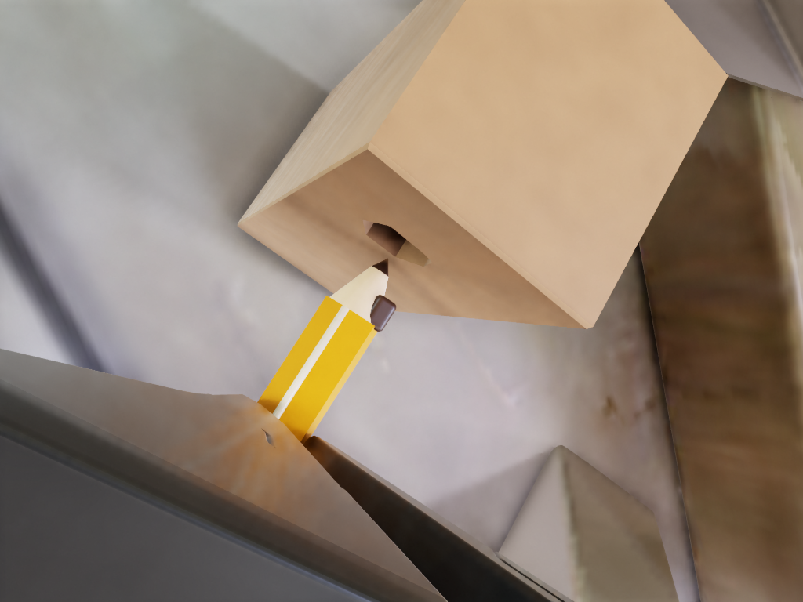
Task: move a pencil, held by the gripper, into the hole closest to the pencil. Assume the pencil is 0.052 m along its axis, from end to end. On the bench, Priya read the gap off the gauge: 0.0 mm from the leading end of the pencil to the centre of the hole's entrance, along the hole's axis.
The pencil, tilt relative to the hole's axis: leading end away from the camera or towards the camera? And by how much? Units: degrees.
towards, 7°

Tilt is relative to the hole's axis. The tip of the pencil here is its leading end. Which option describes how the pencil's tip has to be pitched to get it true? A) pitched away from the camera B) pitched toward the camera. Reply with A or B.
A

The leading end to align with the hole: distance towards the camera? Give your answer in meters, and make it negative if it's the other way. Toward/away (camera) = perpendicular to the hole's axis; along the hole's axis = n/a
+0.0087

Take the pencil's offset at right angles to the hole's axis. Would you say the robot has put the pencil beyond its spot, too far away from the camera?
Yes

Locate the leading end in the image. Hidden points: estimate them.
[388, 258]

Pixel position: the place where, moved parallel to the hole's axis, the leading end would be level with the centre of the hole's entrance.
[388, 258]

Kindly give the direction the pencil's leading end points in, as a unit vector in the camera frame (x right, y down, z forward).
[0.53, -0.84, 0.09]

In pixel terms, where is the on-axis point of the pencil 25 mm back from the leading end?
[299, 396]

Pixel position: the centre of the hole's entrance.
[395, 243]
